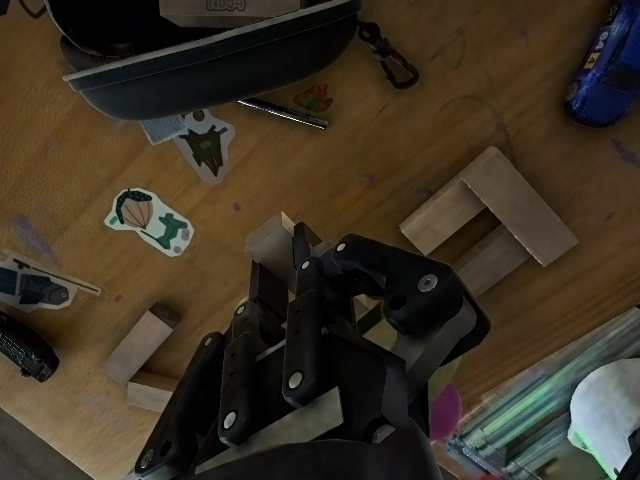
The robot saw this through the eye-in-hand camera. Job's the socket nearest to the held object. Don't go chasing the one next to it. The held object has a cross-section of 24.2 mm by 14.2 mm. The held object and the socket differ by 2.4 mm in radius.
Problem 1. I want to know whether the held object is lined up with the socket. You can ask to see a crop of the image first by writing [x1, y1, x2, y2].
[230, 190, 440, 400]
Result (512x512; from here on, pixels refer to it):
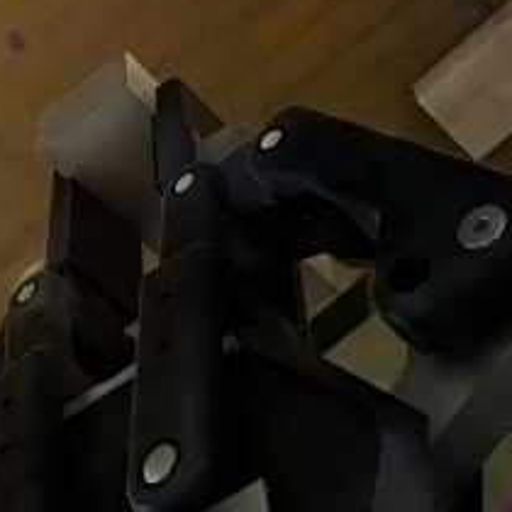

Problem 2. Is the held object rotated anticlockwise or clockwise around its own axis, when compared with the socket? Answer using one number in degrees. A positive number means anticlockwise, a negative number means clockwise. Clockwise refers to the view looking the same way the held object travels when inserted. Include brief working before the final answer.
Across its leading end, its midline runs from (253, 320) to (333, 270)
Matched to the socket, that would run from (253, 321) to (333, 269)
So it's rolled about 2° clockwise
=> -2

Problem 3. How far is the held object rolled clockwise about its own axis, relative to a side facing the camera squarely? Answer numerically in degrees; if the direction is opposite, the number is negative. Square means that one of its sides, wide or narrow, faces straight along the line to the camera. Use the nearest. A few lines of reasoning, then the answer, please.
Across its leading end, its midline runs from (253, 320) to (333, 270)
Square to the camera, that would run from (259, 333) to (325, 259)
So it's rolled about 24° clockwise
=> +24

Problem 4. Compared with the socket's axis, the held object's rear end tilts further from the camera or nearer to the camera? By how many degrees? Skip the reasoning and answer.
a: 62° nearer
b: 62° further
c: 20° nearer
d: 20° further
c

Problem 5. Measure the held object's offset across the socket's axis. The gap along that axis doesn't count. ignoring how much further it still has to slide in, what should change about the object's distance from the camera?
make it closer

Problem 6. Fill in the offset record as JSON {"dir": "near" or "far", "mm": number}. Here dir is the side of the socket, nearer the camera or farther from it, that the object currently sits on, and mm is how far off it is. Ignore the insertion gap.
{"dir": "far", "mm": 2.3}
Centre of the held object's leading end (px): (292, 296)
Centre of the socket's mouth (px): (324, 330)
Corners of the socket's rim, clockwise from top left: (283, 343), (365, 275), (369, 315), (281, 388)
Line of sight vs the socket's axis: 67°
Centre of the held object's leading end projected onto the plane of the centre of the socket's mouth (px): (324, 324)
